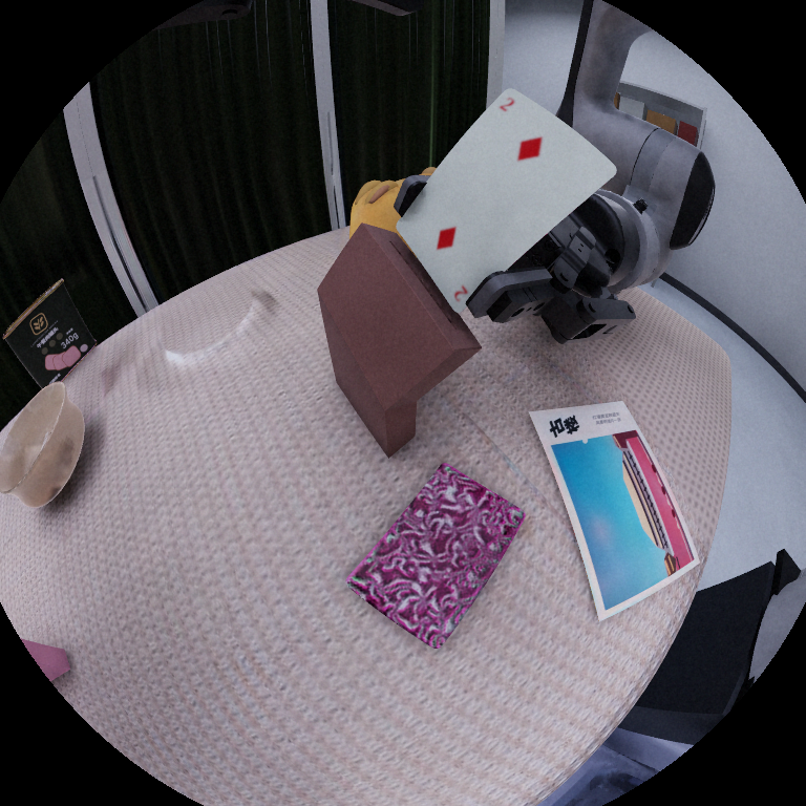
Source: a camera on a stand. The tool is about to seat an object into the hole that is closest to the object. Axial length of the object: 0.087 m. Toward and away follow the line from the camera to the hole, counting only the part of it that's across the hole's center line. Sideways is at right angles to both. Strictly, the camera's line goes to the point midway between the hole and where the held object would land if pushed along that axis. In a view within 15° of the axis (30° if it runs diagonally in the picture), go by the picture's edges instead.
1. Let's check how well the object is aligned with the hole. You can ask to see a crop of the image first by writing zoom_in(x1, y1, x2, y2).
zoom_in(240, 30, 620, 410)
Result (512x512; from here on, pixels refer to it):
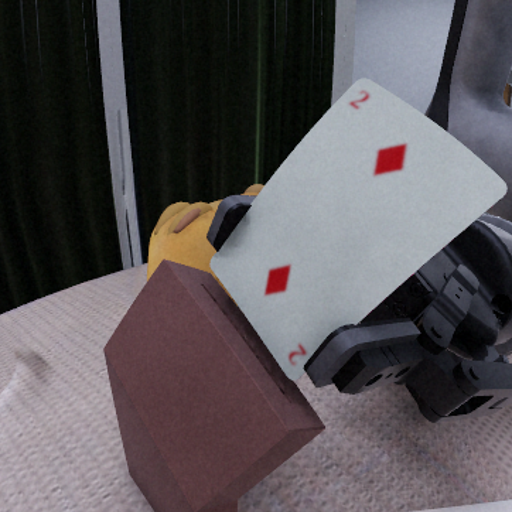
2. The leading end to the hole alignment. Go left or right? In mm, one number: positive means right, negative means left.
+3.3
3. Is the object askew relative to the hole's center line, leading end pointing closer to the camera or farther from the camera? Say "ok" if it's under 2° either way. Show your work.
If it were straight, the object would be seen about 71° from end-on
It's seen about 63° from end-on
Its back end leans 71 - 63 = 8° closer to the camera, so its leading end points farther from the camera
=> Farther
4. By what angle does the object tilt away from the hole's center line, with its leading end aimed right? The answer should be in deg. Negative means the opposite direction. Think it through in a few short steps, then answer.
Leading end at x=247, y=317
50 mm back along its center line: x=346, y=206
If it were straight, that would be at x=352, y=210
The difference has a component of 5.7 px left
At about 3.45 px/mm, that's 5.7 / 3.45 = 1.7 mm
Its back end leans asin(1.7 / 50) = 2° that way, so its leading end points right
=> +2
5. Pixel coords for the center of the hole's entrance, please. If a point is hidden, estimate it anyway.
x=242, y=337
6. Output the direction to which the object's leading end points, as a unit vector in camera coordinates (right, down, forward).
[-0.53, 0.43, 0.74]
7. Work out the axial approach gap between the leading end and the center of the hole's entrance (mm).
6.4 mm
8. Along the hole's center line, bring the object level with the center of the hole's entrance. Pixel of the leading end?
x=235, y=330
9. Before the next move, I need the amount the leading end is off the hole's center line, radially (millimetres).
3.3 mm
